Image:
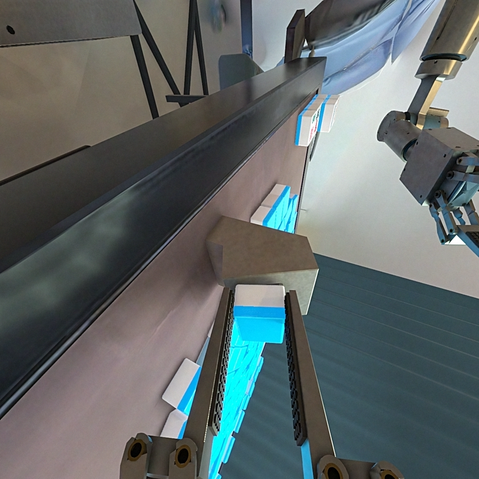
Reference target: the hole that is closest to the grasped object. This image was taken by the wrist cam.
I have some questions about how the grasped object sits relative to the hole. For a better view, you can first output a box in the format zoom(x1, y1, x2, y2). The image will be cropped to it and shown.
zoom(210, 260, 310, 360)
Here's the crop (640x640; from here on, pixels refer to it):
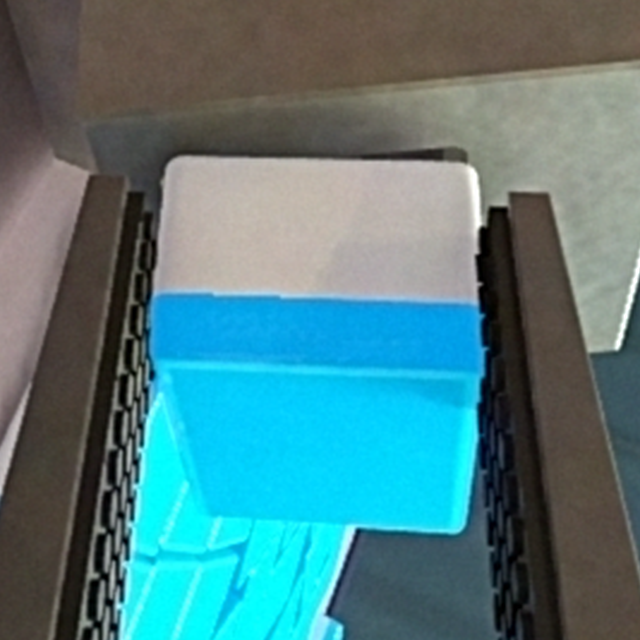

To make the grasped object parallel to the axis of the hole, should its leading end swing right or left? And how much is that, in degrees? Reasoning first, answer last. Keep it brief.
Leading end at (325,261)
20 mm back along its center line: (322,414)
If it were straight, that would be at (342,414)
The difference has a component of 19.5 px left
At about 8.29 px/mm, that's 19.5 / 8.29 = 2.4 mm
Its tail end leans asin(2.4 / 20) = 7° that way, so its leading end points right
So: left, 7 deg

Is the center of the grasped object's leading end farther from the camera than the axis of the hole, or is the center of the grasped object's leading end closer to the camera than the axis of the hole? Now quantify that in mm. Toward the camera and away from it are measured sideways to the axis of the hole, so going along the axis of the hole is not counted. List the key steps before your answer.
Leading end at (325,261), hole at (322,262)
Gap along the axis ≈ 2.8 mm
Pushed straight in, it lands at (322,241)
Its miss has a component of 20.3 px closer to the camera
Scale that way ≈ 3.59 px/mm
Offset = 20.3 / 3.59 = 5.7 mm
So: closer, 5.7 mm
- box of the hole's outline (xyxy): [158, 145, 468, 355]
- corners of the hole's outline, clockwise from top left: (158,173), (468,145), (457,334), (206,355)
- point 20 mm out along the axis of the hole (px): (338,409)
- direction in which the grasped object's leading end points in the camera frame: [0.09, -0.72, 0.69]
